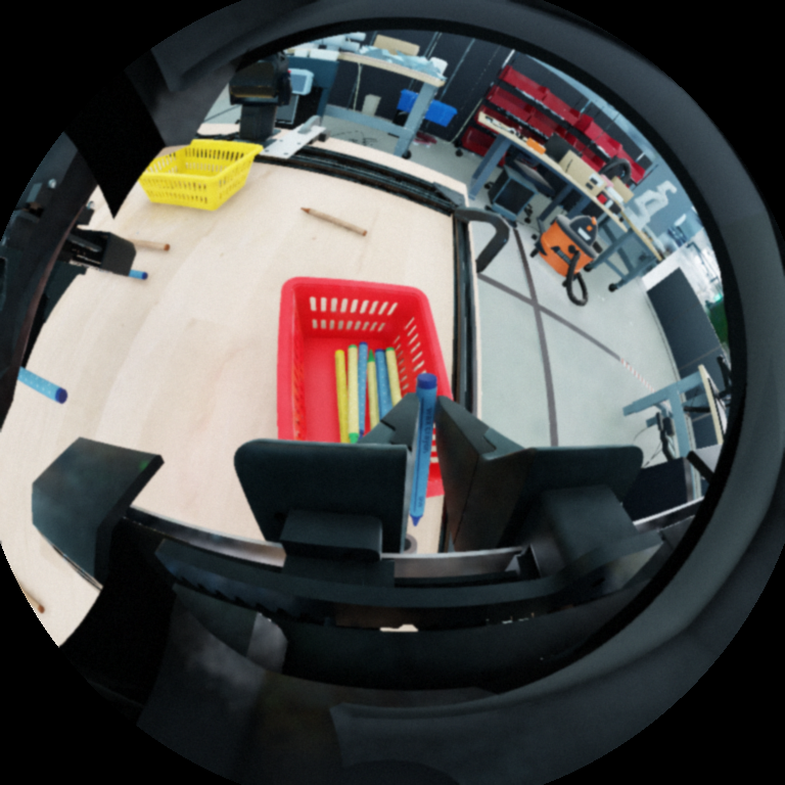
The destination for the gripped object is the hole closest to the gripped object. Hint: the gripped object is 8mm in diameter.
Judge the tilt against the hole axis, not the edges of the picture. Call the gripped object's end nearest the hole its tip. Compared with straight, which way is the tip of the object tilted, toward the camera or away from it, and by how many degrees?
Away from the camera, 3.2°
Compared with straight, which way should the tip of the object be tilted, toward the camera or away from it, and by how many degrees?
Toward the camera, 3.2°
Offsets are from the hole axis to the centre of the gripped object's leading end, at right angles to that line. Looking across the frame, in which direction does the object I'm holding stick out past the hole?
To the right.
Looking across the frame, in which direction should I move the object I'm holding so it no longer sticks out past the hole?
To the left.
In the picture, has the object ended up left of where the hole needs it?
No
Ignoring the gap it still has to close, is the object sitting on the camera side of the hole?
No
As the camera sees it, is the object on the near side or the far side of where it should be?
the far side
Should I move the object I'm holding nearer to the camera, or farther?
I should move it nearer.
